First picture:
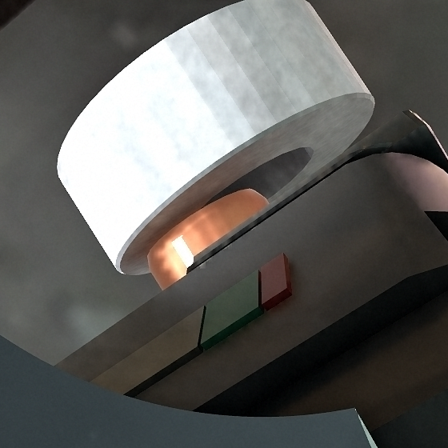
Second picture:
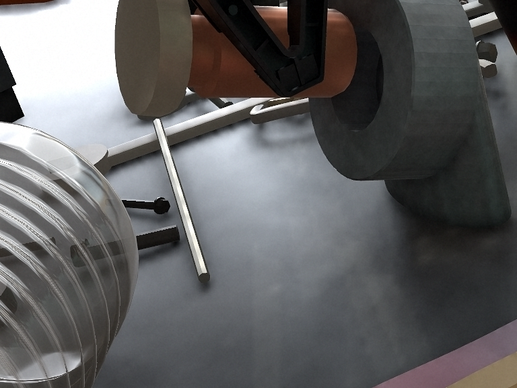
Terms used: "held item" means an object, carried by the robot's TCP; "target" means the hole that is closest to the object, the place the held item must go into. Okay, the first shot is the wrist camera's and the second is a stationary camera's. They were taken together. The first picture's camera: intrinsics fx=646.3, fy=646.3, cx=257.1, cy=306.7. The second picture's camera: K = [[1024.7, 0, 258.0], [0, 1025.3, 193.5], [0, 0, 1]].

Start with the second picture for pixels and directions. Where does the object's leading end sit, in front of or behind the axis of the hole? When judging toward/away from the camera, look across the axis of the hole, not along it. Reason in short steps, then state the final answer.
The second picture: leading end at (336, 53), hole at (355, 78)
The first picture: leading end at (201, 225), hole at (248, 194)
Let g be the gap along the axis, d the offset away from the second picture's camera, and s the offset downward in the second picture
s ≈ -7.2 mm
In the second picture it looks 5.7 mm out along the axis: 0.86 g + 0.51 d + 0.01 s = 5.7
In the first picture it looks -10.6 mm across the axis (right is positive): -0.98 d + 0.19 s = -10.6
Solving: g = 1.1 mm, d = 9.4 mm
Answer: behind
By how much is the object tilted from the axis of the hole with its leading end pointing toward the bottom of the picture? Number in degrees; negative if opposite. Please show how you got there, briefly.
Leading end at (336, 53)
50 mm back along its center line: (178, 50)
If it were straight, that would be at (178, 49)
The difference has a component of 1.5 px toward the bottom of the picture
At about 3.67 px/mm, that's 1.5 / 3.67 = 0.4 mm
Its rear end leans asin(0.4 / 50) = 0° that way
Answer: 0
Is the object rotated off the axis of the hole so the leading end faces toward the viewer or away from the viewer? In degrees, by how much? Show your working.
If it were straight, the object would be seen about 60° from end-on
It's seen about 61° from end-on
Its rear end leans 61 - 60 = 1° away from the viewer, so its leading end points toward the viewer
Answer: toward, 1°
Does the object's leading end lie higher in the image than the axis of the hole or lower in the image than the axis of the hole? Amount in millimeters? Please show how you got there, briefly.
Leading end at (336, 53), hole at (355, 78)
Gap along the axis ≈ 1.1 mm
Pushed straight in, it lands at (339, 53)
Its miss has a component of 24.8 px toward the top of the picture
Scale that way ≈ 3.44 px/mm
Offset = 24.8 / 3.44 = 7.2 mm
Answer: higher, 7.2 mm
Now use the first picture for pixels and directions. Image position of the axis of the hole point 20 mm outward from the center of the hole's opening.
(303, 279)
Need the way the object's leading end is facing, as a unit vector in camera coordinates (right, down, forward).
[-0.54, -0.84, 0.05]
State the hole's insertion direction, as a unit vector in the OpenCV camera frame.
[-0.54, -0.84, 0.06]
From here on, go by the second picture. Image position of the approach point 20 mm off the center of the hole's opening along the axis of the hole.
(294, 77)
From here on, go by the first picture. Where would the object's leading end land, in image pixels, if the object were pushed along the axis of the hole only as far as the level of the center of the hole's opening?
(198, 220)
